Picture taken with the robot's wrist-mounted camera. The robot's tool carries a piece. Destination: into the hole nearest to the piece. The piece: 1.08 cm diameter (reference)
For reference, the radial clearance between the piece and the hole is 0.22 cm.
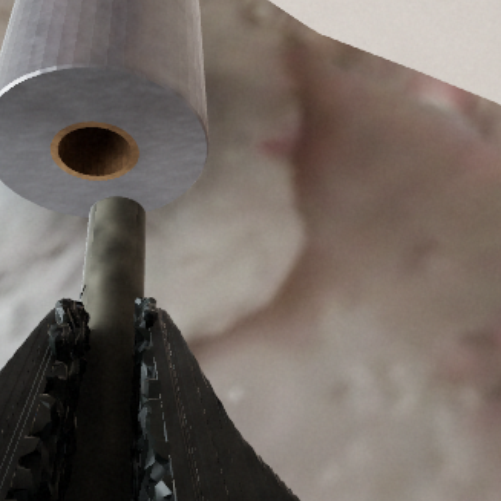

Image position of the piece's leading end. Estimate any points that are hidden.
(118, 212)
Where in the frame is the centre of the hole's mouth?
(94, 152)
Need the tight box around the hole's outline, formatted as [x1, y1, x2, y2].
[57, 127, 131, 175]
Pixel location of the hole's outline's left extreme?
(57, 149)
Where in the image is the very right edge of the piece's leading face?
(146, 214)
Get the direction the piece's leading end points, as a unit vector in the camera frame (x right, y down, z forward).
[0.01, -0.69, 0.73]
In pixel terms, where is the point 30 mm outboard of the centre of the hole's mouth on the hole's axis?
(81, 281)
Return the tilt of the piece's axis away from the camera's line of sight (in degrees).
52°
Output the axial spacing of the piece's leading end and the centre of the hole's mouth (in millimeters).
14.4 mm
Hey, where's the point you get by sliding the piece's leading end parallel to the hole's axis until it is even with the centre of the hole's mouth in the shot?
(121, 156)
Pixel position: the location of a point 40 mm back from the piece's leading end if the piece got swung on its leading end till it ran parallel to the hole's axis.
(104, 433)
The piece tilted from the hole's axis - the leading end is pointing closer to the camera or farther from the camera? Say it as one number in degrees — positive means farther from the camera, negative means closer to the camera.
2
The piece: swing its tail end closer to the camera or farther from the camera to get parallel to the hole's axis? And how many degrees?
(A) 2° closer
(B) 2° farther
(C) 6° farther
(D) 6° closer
B
